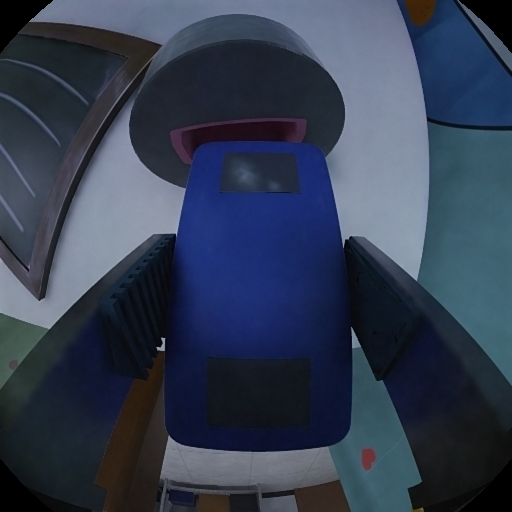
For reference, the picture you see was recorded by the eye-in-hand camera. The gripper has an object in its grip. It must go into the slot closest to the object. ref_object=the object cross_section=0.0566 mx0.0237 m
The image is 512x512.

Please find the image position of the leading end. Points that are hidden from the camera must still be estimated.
(259, 156)

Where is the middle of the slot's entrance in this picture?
(239, 140)

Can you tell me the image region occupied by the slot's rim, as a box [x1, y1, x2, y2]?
[180, 121, 296, 160]

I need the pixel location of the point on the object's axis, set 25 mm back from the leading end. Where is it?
(259, 199)

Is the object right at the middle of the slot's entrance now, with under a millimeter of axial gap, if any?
no

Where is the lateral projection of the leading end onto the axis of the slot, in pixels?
(242, 161)

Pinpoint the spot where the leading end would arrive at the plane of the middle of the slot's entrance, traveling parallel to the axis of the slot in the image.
(255, 135)

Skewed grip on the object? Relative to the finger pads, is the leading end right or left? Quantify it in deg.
0.0 degrees

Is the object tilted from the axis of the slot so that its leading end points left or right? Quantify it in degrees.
7.0 degrees right

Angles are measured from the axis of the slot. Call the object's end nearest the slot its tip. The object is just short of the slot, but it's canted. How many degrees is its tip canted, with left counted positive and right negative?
-7.0°

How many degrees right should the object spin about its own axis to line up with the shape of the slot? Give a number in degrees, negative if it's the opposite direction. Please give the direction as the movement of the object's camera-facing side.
1.1

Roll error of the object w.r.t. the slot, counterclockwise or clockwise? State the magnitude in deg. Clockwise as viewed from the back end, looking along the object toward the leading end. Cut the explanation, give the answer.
1.1 degrees counterclockwise

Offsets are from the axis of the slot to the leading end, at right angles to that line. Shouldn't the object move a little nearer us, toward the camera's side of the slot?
No

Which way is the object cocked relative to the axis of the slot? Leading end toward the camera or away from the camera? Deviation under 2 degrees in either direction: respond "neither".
away
